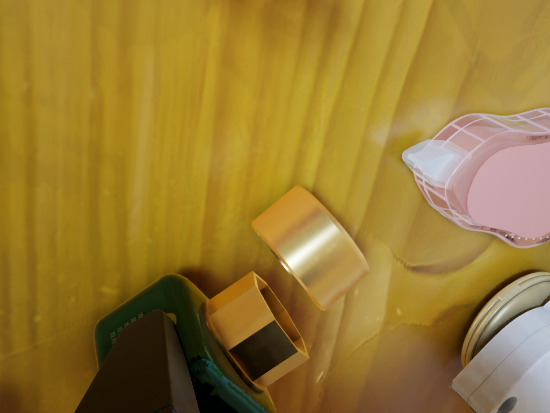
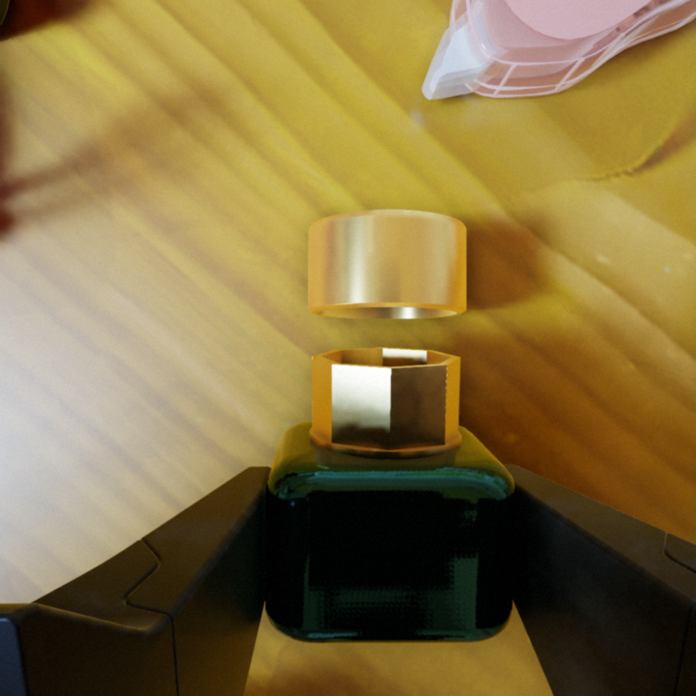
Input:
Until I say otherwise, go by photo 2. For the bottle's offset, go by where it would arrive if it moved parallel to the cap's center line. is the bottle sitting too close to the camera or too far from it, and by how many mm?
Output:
too close to the camera, 13 mm
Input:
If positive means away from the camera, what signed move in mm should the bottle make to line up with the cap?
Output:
+13 mm
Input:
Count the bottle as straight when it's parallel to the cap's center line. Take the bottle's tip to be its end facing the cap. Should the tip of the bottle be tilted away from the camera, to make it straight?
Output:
Yes
